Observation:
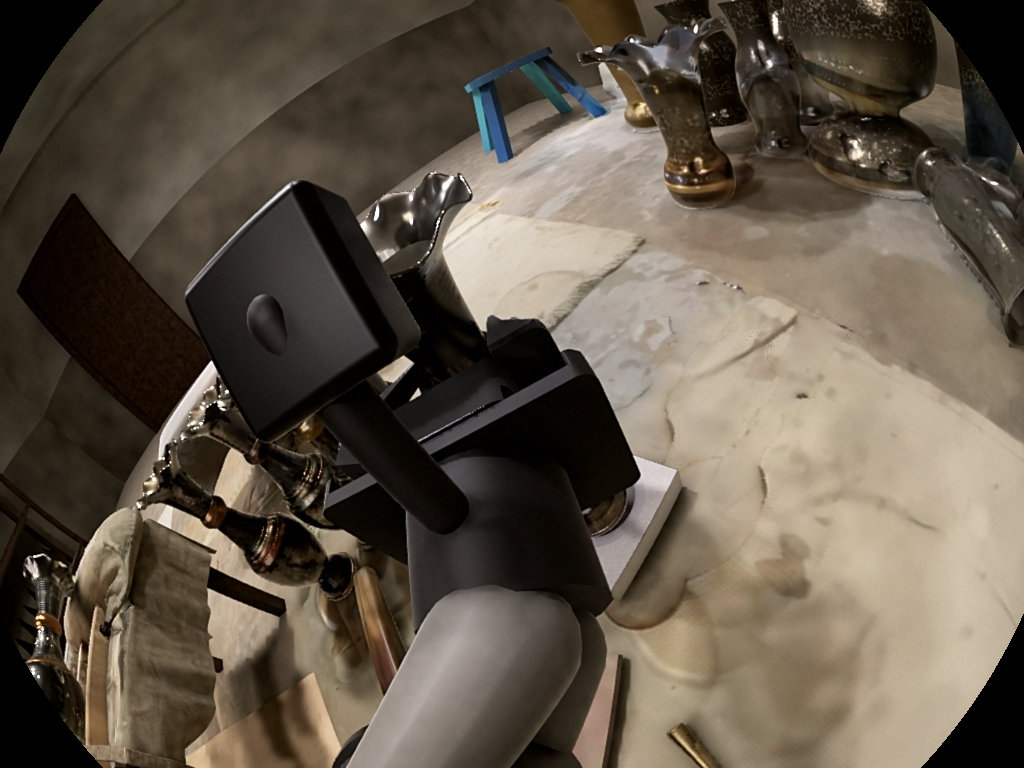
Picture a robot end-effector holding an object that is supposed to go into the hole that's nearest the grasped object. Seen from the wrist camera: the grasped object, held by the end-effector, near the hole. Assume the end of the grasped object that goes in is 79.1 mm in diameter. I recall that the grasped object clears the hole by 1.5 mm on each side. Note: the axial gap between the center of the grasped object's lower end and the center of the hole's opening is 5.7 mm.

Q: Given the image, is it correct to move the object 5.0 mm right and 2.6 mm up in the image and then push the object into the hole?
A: No. Swing the object's upper end 4.8° up in the image, pivoting on its lower end. Then make that move, and push it straight in.
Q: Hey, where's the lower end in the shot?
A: [587, 499]
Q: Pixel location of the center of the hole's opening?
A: [594, 498]
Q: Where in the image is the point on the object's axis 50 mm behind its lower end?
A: [571, 481]
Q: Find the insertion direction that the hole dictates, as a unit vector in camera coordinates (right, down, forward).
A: [0.46, 0.61, 0.64]
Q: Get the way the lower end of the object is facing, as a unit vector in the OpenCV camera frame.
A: [0.44, 0.56, 0.70]
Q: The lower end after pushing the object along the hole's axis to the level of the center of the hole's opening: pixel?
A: [589, 501]
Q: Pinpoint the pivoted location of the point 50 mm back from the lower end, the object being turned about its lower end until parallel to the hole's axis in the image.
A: [570, 477]
